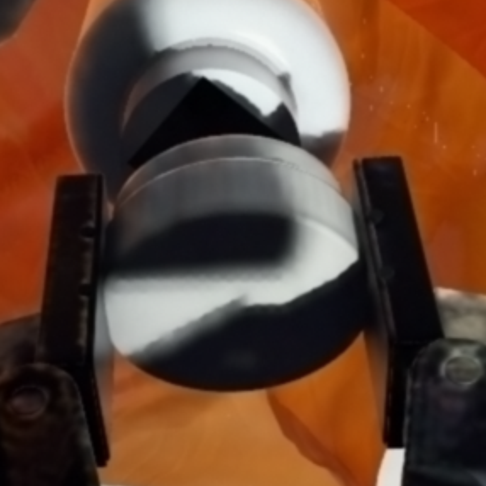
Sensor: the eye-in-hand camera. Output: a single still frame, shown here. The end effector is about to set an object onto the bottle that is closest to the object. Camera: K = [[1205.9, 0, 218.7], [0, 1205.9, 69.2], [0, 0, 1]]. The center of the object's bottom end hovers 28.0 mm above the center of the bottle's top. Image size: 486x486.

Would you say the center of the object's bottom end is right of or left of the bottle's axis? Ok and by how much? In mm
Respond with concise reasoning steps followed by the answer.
Leading end at (230, 223), bottle at (210, 155)
Gap along the axis ≈ 28.0 mm
Pushed straight on, it lands at (224, 155)
Its miss has a component of 13.8 px right
Scale that way ≈ 5.7 px/mm
Offset = 13.8 / 5.7 = 2.4 mm
=> Right, 2.4 mm
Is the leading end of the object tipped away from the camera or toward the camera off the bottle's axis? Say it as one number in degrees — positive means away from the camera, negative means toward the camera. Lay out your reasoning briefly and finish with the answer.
If it were straight, the object would be seen about 25° from end-on
It's seen about 46° from end-on
Its rear end leans 46 - 25 = 21° away from the camera, so its leading end points toward the camera
=> -21
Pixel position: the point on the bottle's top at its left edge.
(118, 162)
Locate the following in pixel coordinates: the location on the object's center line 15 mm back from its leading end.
(236, 298)
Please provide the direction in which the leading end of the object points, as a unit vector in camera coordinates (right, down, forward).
[-0.05, -0.62, 0.78]
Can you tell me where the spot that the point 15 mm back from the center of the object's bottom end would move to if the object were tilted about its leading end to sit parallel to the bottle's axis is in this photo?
(234, 268)
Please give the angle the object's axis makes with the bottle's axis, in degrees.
21°
